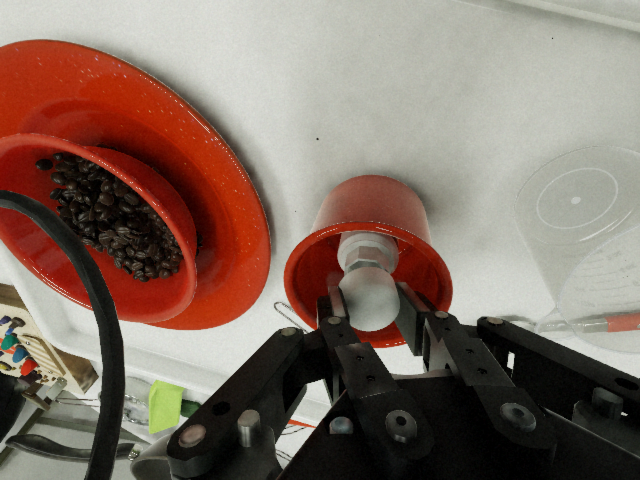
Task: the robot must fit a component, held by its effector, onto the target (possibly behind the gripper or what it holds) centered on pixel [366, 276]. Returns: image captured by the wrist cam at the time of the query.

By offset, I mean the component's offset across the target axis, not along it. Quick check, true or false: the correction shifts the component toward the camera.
True
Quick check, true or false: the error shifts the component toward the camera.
False
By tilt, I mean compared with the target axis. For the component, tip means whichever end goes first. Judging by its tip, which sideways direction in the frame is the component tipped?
Left
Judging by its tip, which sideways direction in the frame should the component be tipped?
Right
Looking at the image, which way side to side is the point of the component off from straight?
Left
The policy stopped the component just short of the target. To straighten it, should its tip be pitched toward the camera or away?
Its tip should be pitched toward the camera.
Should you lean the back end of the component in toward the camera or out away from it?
away
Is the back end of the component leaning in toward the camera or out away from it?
toward
